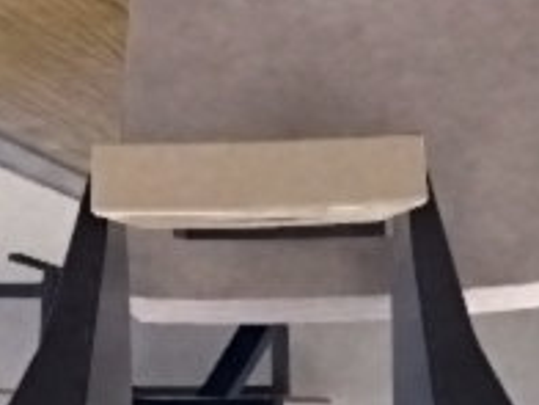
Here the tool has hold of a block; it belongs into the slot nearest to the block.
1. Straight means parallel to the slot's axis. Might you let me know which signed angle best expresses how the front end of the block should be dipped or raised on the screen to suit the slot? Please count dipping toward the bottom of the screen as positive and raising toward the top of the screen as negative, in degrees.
+10°
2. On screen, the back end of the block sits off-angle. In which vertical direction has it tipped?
Down
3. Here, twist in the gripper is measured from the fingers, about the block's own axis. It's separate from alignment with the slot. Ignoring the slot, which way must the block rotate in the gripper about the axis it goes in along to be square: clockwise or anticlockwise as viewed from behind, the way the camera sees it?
clockwise
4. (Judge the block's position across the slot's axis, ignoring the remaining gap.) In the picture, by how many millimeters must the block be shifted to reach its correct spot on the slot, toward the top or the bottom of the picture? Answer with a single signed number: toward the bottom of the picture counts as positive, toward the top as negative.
-1.0 mm
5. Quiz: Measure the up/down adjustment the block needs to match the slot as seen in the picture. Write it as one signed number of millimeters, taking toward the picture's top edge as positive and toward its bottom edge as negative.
+1.0 mm
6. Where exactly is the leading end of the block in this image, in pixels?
(260, 200)
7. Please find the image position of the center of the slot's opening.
(289, 213)
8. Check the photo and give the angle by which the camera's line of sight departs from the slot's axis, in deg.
13°
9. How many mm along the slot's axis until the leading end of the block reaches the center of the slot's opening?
Can't tell exactly when looking along the axis: probably 10 to 28 mm. A look from the side would settle it.
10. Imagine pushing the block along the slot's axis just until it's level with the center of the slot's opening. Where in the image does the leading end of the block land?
(260, 218)
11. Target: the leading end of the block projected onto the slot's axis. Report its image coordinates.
(291, 196)
